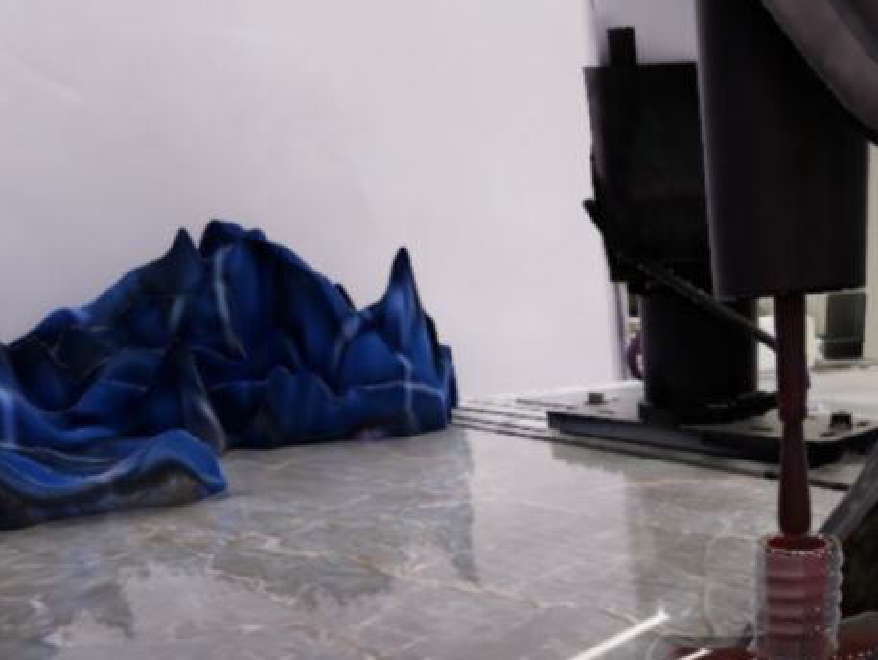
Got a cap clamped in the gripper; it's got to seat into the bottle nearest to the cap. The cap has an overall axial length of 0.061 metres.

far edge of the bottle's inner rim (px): (797, 533)
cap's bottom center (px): (795, 534)
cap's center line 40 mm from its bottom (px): (783, 100)
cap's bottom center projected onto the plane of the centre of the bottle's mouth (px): (794, 555)
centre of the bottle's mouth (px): (797, 542)
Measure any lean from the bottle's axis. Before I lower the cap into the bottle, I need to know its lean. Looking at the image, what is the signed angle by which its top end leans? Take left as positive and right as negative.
4°
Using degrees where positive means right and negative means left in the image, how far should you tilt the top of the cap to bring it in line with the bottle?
4°
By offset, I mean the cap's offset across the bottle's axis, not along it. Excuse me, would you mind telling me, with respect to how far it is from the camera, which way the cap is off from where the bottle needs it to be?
Too near the camera
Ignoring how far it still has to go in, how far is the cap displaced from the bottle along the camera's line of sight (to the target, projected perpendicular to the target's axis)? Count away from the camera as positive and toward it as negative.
-4.6 mm
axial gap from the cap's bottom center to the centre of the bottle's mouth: 2.6 mm
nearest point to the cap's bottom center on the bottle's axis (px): (798, 522)
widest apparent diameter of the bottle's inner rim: 58 px
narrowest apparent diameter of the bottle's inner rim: 19 px
